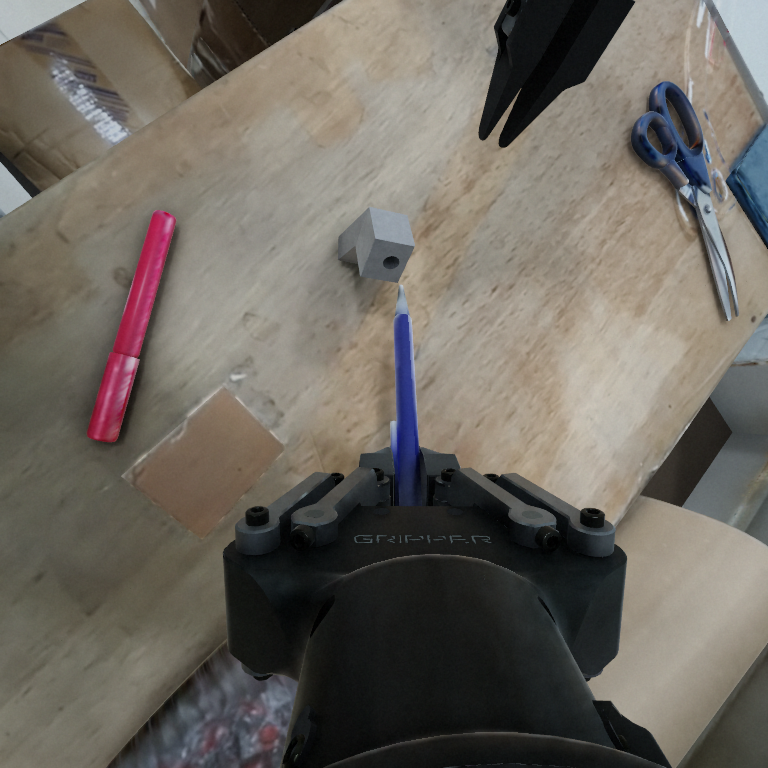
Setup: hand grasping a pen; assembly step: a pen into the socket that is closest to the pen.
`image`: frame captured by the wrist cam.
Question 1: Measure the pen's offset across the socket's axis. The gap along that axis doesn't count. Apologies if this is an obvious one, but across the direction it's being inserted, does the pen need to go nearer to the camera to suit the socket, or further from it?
further

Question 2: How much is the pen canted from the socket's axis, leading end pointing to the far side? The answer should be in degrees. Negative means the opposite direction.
-2

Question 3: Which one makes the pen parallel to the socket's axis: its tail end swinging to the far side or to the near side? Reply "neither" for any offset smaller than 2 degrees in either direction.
neither

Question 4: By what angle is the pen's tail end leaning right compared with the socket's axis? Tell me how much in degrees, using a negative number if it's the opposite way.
-7

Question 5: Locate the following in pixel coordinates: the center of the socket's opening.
(391, 262)

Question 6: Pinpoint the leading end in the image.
(401, 285)

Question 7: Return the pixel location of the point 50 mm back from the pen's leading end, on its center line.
(404, 360)

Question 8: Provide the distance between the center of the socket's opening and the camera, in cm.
30.4 cm

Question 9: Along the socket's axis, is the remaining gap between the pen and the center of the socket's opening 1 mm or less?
No

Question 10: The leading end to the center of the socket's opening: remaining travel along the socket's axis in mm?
25.3 mm

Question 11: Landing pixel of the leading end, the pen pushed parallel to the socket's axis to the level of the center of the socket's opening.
(394, 255)

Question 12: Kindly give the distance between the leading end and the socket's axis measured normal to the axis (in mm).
5.5 mm
